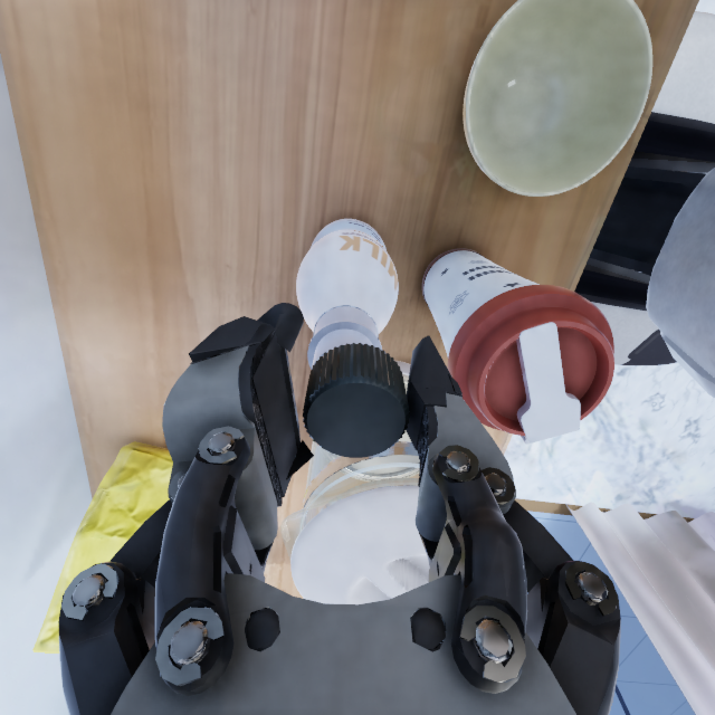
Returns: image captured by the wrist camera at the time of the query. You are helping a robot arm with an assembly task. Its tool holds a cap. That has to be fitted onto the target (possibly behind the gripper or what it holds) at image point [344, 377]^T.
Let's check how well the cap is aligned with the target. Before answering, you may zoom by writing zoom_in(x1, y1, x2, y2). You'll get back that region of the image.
zoom_in(250, 270, 430, 450)
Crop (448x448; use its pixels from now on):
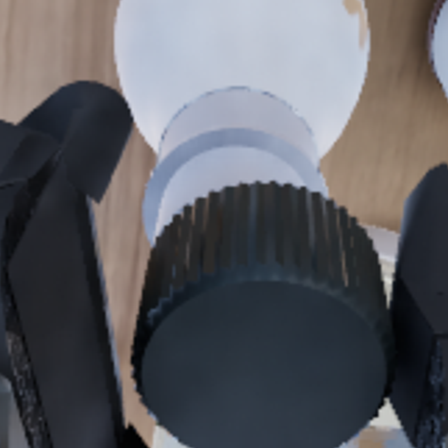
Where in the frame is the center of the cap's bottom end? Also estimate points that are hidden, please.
(263, 282)
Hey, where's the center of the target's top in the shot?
(234, 267)
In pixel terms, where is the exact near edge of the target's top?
(234, 190)
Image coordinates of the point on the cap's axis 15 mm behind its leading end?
(263, 354)
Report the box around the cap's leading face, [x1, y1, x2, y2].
[147, 179, 381, 371]
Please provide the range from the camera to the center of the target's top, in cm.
14.6 cm
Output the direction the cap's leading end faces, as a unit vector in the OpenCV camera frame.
[0.00, -0.53, 0.85]
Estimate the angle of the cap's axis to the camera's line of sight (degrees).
36°
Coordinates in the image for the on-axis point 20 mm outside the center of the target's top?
(232, 341)
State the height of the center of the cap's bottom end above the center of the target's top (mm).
18 mm
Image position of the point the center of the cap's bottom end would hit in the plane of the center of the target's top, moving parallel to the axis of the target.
(262, 221)
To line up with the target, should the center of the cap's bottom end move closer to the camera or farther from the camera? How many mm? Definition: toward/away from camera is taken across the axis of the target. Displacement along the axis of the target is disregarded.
farther, 8 mm
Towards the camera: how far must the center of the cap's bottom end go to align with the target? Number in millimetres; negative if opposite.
-8
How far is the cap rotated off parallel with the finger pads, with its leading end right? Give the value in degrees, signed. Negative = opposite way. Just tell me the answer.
0
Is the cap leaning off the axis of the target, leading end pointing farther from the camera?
no
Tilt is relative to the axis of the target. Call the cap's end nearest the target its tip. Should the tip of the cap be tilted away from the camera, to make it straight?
Yes
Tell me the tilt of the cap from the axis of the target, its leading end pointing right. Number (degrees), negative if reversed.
1
